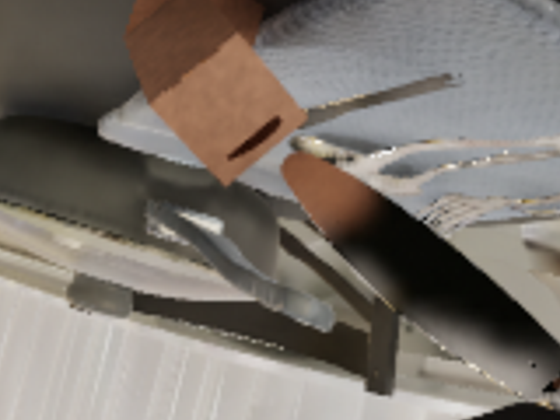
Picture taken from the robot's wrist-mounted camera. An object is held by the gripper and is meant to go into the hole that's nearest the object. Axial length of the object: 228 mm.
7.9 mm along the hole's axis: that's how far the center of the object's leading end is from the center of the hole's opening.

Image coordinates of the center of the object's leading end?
x=286, y=157

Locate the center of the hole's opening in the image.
x=255, y=140

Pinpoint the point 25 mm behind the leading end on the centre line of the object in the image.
x=327, y=192

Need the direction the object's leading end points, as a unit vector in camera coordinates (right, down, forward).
[-0.43, -0.20, 0.88]

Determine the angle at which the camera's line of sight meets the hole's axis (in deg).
29

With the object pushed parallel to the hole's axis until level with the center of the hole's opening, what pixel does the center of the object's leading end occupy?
x=278, y=145

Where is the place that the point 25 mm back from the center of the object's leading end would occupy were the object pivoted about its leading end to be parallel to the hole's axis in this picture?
x=317, y=200

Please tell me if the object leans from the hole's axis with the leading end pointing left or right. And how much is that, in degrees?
6 degrees left

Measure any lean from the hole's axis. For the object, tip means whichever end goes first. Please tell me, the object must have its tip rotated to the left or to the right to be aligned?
To the right.

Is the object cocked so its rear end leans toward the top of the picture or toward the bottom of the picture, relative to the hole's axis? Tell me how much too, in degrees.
4 degrees up

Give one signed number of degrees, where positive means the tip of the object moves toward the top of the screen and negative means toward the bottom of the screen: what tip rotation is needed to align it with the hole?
4

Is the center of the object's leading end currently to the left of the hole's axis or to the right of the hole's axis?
right

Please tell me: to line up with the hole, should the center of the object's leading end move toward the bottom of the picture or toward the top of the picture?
up

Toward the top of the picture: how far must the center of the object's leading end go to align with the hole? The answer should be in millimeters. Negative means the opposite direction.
3

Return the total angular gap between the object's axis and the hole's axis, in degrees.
7
